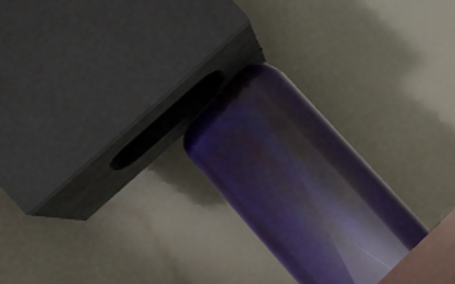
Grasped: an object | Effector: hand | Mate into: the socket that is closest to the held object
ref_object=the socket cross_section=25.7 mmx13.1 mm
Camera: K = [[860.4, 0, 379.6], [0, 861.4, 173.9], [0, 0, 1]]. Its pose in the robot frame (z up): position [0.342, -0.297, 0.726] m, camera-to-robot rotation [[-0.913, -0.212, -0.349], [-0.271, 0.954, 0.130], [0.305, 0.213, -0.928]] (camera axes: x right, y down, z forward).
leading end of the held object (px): (220, 97)
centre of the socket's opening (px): (168, 120)

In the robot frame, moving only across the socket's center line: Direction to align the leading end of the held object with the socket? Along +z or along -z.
+z

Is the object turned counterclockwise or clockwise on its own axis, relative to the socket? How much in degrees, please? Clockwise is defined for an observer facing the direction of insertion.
counterclockwise, 14 deg

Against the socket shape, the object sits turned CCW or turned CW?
CCW
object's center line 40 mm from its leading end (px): (359, 253)

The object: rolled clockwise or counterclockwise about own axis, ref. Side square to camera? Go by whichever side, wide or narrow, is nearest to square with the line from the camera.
counterclockwise
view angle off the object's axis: 67 deg

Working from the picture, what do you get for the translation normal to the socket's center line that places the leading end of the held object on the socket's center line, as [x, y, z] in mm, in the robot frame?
[8.7, 5.7, 9.4]

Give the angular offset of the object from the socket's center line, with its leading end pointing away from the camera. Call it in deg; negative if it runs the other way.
11

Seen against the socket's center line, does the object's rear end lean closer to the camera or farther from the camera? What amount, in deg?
closer, 11 deg

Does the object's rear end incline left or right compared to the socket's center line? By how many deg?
left, 1 deg

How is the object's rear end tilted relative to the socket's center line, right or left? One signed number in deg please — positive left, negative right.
1
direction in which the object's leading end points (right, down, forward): [-0.66, -0.71, 0.22]

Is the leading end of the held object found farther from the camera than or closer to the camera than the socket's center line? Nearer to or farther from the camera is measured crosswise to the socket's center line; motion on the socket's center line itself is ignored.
farther

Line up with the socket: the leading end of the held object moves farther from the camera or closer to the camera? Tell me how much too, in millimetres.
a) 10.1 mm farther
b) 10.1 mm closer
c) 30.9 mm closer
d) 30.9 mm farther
b

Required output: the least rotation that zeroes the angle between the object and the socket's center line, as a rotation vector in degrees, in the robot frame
[-6, -9, 1]
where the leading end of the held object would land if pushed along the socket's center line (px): (217, 94)
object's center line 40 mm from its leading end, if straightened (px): (363, 254)
